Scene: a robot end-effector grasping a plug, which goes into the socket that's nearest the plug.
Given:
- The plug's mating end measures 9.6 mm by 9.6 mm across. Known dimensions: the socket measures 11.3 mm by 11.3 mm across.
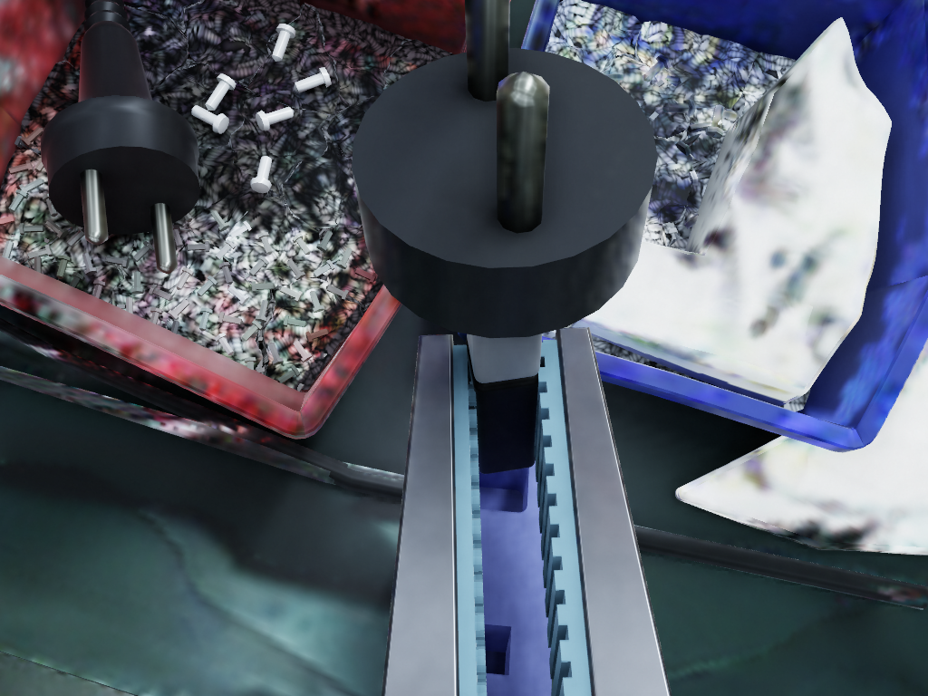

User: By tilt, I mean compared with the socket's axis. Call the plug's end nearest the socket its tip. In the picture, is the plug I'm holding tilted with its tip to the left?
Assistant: No
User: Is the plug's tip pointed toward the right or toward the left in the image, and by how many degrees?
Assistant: Toward the right, 3.7°
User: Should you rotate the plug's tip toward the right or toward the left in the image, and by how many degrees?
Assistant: Toward the left, 3.7°
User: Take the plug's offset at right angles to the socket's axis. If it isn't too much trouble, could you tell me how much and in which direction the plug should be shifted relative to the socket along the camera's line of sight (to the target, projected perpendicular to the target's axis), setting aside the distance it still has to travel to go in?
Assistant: 3 mm away from the camera
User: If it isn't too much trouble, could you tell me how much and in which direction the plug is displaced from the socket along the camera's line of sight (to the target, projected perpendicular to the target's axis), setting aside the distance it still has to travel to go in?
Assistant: 3 mm toward the camera
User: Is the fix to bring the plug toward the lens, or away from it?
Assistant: Away from the lens, 3 mm.
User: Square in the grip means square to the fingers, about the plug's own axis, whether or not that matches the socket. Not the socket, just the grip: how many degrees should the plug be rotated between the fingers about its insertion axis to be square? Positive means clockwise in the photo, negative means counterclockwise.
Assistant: 7.3°
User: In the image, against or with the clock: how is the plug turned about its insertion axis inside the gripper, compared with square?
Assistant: against the clock
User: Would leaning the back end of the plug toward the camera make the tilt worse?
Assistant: Yes
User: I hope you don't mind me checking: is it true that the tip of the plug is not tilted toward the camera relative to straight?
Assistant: Yes
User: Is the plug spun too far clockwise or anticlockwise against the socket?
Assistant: anticlockwise
